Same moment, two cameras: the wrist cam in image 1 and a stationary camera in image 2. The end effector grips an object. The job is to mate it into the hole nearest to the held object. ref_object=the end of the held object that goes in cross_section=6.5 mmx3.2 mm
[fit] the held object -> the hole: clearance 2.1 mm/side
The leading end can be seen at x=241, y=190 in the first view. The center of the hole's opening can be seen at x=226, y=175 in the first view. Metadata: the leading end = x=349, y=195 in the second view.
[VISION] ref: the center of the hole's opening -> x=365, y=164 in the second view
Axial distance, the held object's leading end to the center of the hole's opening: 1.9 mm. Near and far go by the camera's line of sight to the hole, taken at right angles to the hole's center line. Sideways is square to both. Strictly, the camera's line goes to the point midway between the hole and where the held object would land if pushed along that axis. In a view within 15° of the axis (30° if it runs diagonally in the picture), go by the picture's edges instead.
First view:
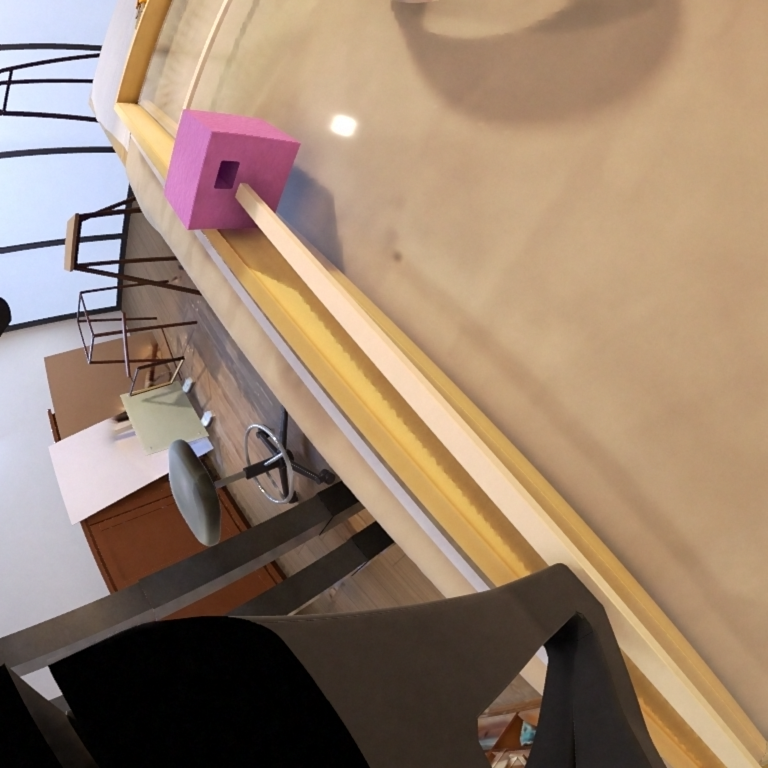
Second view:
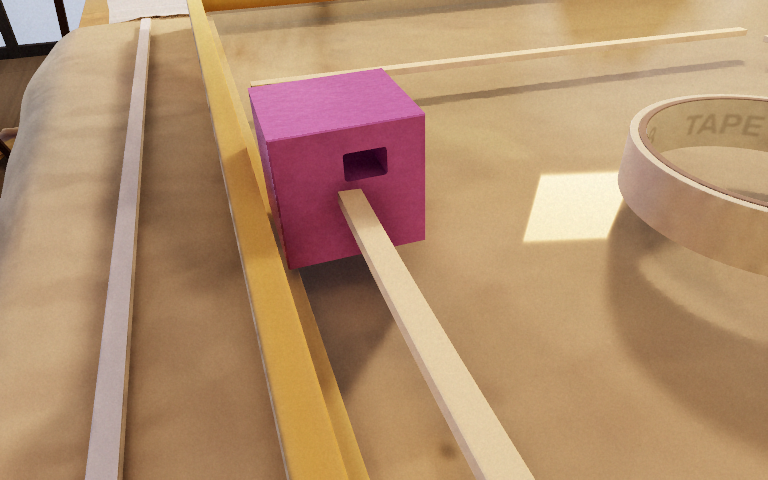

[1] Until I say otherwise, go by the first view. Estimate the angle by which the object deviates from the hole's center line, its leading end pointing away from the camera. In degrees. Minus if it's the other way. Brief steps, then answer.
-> If it were straight, the object would be seen about 35° from end-on
It's seen about 33° from end-on
Its back end leans 35 - 33 = 2° nearer to the camera, so its leading end points further from the camera
Final answer: 2
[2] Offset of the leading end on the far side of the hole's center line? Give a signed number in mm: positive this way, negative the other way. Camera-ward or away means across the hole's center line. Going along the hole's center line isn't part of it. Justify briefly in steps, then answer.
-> The first view: leading end at x=241, y=190, hole at x=226, y=175
The second view: leading end at x=349, y=195, hole at x=365, y=164
Let g be the gap along the axis, d the offset away from the first view's camera, and s the offset to the right in the first view
s ≈ -0.4 mm
In the first view it looks 7.9 mm out along the axis: 0.53 g + 0.85 d = 7.9
In the second view it looks -7.2 mm across the axis (right is positive): -0.87 d + 0.5 s = -7.2
Solving: g = 2.0 mm, d = 8.0 mm
Final answer: 8.0
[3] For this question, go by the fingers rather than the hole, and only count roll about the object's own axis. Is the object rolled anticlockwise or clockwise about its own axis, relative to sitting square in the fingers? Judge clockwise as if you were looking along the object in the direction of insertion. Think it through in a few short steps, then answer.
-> Across its leading end, its midline runs from x=238, y=198 to x=243, y=183
Square in the fingers, that would run from x=237, y=197 to x=245, y=183
So it's rolled about 10° anticlockwise
Final answer: anticlockwise
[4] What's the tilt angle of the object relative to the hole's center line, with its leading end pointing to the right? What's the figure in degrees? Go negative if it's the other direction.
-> 1
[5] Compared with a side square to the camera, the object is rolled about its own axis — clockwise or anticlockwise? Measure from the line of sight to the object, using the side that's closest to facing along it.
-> anticlockwise
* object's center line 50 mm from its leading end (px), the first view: x=309, y=261
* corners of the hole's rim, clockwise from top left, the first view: x=221, y=160, x=240, y=161, x=232, y=189, x=213, y=188
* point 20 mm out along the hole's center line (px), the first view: x=250, y=198
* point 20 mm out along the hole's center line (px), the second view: x=392, y=206
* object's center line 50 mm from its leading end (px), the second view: x=429, y=326
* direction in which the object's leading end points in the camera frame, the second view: [-0.32, -0.50, 0.80]
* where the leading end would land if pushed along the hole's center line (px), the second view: x=347, y=192
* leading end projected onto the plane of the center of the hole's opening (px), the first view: x=239, y=188
